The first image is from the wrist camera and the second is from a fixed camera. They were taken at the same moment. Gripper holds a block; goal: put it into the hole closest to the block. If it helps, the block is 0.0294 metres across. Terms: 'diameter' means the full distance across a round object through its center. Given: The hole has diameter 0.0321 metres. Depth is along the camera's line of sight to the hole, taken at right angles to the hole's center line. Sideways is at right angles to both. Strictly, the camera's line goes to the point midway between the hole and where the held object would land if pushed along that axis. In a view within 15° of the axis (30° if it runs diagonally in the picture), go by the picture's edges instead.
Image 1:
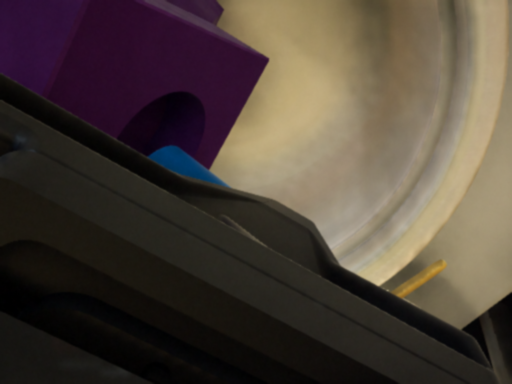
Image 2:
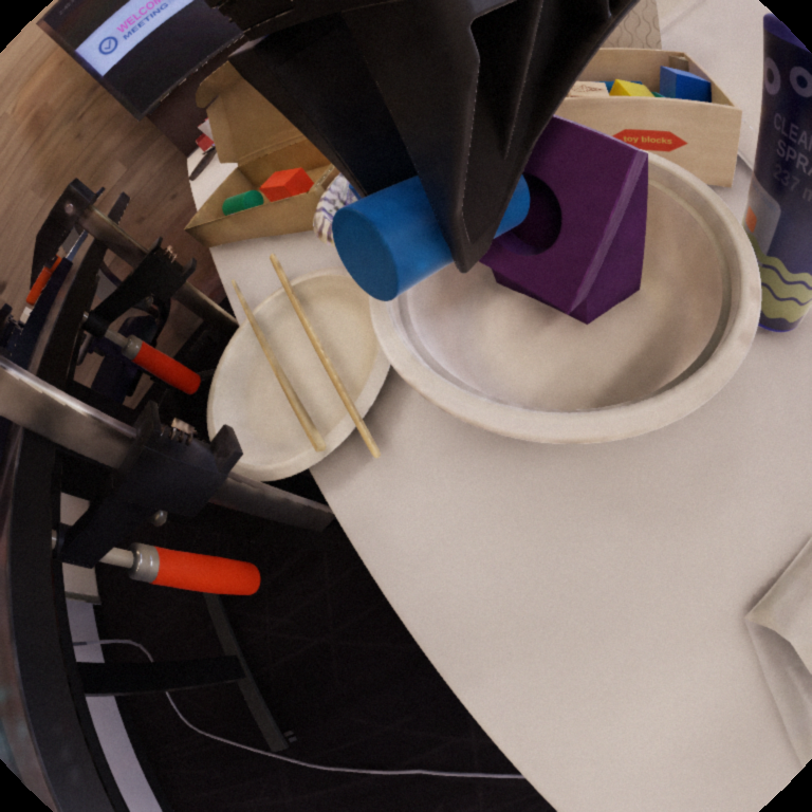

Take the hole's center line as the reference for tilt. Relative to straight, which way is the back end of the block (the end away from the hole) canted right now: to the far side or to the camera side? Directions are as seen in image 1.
Far side

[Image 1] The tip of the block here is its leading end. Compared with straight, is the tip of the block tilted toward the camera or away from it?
The tip is tilted 13° toward the camera.

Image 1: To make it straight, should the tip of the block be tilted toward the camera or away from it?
The tip should be tilted 13° away from the camera.

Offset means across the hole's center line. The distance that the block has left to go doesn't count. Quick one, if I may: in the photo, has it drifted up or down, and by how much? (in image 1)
Down, 11 mm

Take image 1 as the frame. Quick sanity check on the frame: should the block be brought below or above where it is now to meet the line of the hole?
Above

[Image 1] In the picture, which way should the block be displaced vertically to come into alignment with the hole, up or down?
Up

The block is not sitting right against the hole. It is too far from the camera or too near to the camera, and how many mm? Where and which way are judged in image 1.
Too near to the camera, by 2 mm.

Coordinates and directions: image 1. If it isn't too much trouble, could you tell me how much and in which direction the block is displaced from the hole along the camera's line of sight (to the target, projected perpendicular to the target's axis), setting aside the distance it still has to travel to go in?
2 mm toward the camera

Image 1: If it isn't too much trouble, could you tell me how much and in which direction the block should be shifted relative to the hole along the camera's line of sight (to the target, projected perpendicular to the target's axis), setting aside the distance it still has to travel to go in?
2 mm away from the camera
